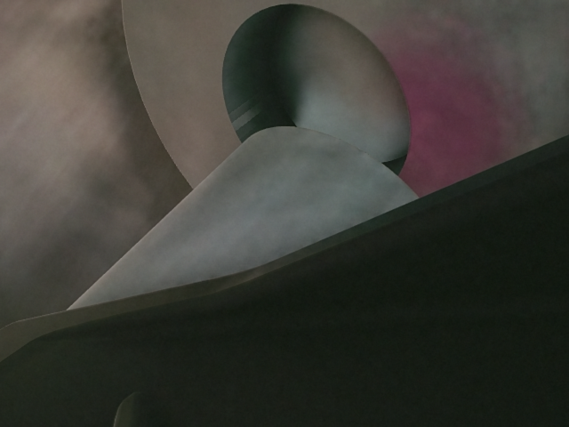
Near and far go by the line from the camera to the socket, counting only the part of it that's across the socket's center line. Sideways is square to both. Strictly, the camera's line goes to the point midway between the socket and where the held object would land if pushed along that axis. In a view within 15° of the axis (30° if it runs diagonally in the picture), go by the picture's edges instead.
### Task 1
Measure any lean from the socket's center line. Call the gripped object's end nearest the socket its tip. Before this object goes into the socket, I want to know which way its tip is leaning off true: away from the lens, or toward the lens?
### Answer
Toward the lens

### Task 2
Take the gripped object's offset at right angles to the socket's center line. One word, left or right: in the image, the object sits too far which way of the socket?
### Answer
right
